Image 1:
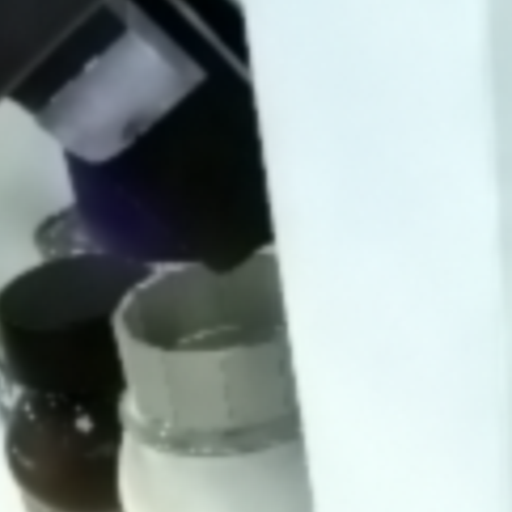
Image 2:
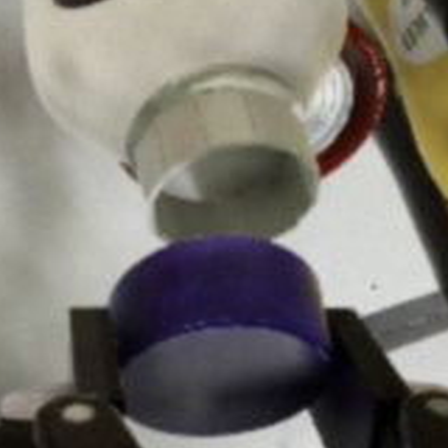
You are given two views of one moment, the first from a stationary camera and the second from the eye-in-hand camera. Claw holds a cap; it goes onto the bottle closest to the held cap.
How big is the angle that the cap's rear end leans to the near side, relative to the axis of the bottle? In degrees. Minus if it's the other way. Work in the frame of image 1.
6
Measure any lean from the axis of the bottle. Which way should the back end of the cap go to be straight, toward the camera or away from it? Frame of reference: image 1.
Away from the camera, by 6°.
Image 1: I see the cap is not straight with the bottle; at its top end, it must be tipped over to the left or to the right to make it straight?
It must be tipped to the right.
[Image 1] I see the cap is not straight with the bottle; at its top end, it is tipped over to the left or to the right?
It is tipped to the left.
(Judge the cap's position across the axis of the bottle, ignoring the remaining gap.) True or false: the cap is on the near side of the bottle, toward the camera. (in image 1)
True
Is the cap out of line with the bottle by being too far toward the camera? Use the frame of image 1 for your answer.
Yes
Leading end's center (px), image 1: [212, 196]
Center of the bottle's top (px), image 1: [218, 301]
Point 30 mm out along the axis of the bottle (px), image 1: [191, 135]
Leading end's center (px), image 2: [212, 304]
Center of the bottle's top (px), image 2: [234, 202]
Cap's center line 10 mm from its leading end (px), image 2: [217, 350]
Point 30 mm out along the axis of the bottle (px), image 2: [267, 330]
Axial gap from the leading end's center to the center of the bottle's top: 22.5 mm
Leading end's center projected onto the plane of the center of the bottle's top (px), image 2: [190, 209]
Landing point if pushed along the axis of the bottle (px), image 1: [233, 323]
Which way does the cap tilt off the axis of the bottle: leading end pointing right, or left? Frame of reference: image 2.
Right
